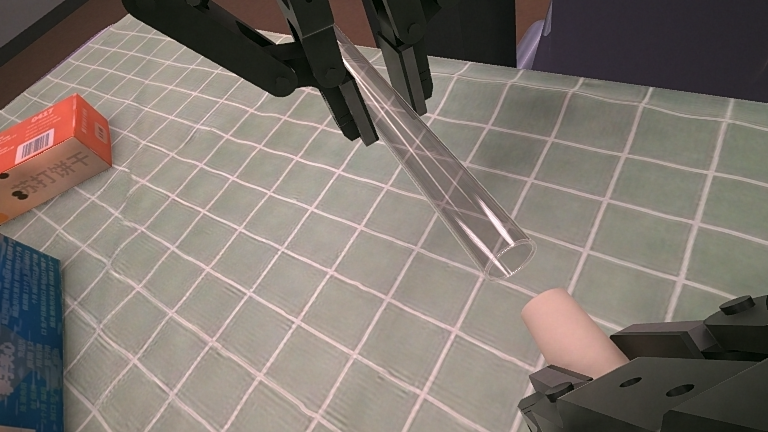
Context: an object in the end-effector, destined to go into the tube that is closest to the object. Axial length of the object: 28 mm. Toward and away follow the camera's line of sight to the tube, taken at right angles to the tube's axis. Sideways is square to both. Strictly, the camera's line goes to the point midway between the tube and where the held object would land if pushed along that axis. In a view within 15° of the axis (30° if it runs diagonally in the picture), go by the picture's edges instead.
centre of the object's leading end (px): [542, 303]
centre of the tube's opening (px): [511, 262]
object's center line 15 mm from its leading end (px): [574, 346]
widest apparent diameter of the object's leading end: 53 px
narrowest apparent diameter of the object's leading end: 21 px
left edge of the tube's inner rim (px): [490, 278]
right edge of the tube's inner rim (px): [533, 246]
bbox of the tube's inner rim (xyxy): [489, 244, 534, 280]
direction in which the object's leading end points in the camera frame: [-0.33, -0.67, 0.67]
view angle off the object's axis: 68°
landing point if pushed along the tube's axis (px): [510, 263]
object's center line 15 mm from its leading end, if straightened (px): [577, 345]

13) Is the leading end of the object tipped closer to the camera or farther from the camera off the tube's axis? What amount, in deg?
4° farther

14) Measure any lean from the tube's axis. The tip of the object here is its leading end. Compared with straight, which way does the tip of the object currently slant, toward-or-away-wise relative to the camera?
Away from the camera

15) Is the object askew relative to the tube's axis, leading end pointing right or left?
right

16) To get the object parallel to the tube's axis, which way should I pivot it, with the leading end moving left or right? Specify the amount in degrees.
4° left
